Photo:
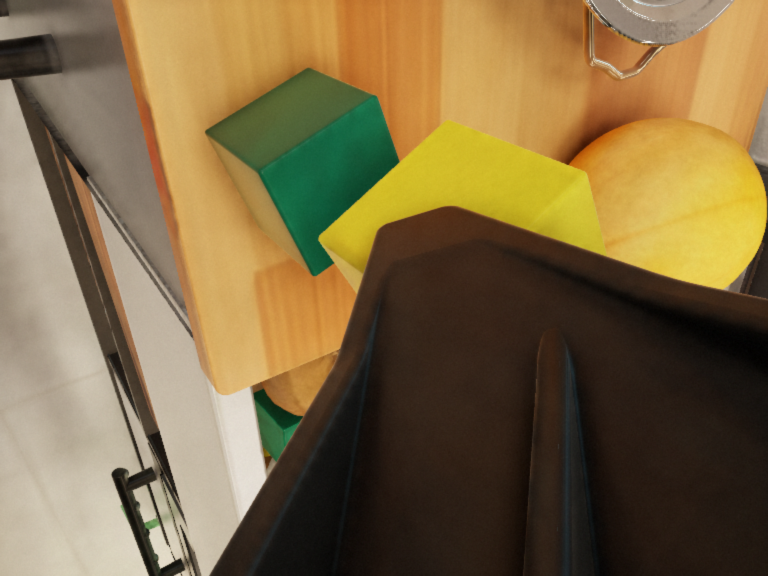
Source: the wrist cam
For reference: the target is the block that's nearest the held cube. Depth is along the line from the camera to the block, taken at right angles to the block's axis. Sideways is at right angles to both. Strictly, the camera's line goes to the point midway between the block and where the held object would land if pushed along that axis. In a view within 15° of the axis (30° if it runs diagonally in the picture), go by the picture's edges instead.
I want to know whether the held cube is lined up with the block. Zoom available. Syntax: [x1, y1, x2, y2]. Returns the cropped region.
[130, 0, 520, 390]
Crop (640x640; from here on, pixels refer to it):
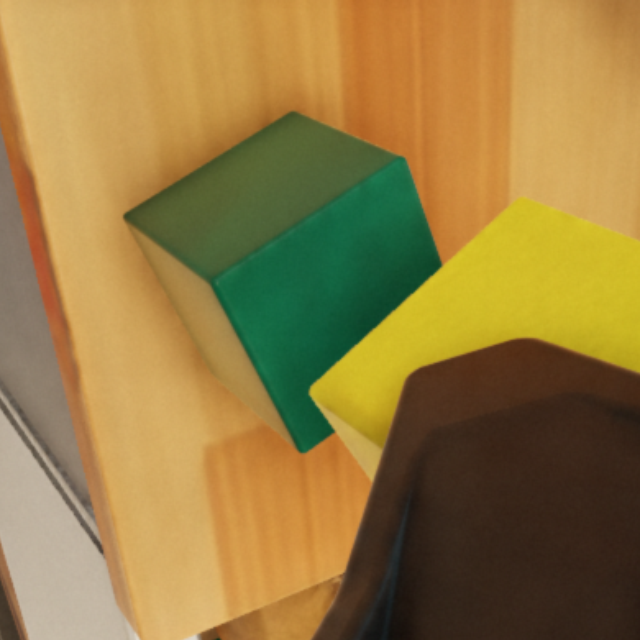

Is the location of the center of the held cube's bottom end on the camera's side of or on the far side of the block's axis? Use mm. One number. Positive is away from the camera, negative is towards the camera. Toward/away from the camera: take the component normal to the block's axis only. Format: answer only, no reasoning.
-3

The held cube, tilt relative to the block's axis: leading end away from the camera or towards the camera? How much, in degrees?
Towards, 1°

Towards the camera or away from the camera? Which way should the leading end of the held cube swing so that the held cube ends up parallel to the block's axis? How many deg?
Away, 1°

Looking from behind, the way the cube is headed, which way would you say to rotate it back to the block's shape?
Clockwise.

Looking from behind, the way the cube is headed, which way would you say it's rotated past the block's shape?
Counterclockwise.

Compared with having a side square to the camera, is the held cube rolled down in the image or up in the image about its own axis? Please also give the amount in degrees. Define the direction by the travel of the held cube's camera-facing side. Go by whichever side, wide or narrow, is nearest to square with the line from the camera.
Up, 22°
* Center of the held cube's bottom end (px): (468, 386)
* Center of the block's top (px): (353, 313)
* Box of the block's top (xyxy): [210, 153, 471, 459]
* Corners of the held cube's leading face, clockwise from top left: (303, 388), (519, 191), (600, 384), (424, 557)
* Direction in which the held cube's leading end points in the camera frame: [-0.58, -0.43, 0.69]
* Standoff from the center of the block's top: 28 mm
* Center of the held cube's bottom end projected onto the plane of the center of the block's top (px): (337, 301)
